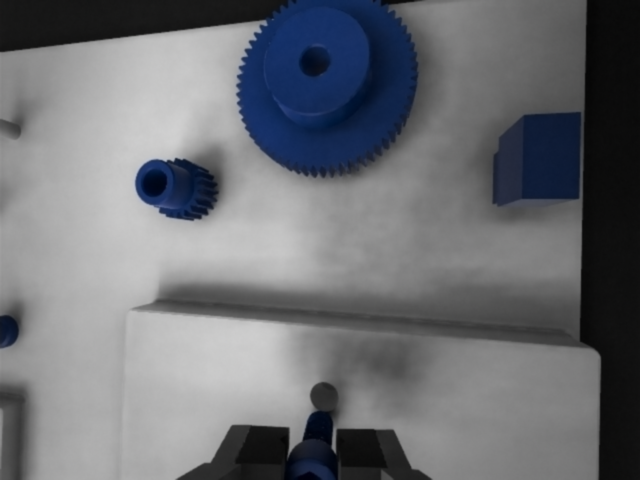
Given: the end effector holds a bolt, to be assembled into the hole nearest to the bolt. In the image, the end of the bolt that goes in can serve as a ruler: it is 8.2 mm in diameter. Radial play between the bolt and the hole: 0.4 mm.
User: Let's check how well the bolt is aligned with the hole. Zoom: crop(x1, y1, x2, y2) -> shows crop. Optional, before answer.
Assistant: crop(240, 340, 380, 480)
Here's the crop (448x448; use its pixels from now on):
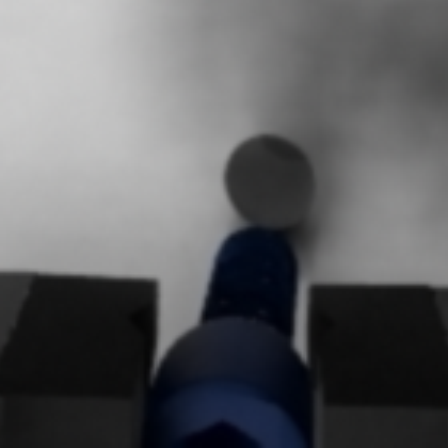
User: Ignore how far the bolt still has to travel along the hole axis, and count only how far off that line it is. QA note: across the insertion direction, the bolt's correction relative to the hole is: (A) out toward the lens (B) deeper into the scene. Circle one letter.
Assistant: A
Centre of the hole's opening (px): (270, 182)
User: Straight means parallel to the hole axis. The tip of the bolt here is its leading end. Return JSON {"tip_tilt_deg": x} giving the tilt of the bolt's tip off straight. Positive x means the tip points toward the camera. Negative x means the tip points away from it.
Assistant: {"tip_tilt_deg": -6}
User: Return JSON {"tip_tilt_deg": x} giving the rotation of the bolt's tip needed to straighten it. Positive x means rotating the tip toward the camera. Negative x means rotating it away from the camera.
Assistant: {"tip_tilt_deg": 6}
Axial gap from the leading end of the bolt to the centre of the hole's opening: 1.4 mm
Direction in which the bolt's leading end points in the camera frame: [0.08, 0.09, 0.99]
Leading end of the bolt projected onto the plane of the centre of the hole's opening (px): (259, 259)
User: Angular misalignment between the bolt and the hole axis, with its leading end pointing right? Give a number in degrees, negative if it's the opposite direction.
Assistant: -5
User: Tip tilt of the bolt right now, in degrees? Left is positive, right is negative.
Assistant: +5°
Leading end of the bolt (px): (256, 267)
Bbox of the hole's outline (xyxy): [225, 136, 315, 228]
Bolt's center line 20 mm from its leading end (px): (234, 402)
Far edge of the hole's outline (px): (255, 224)
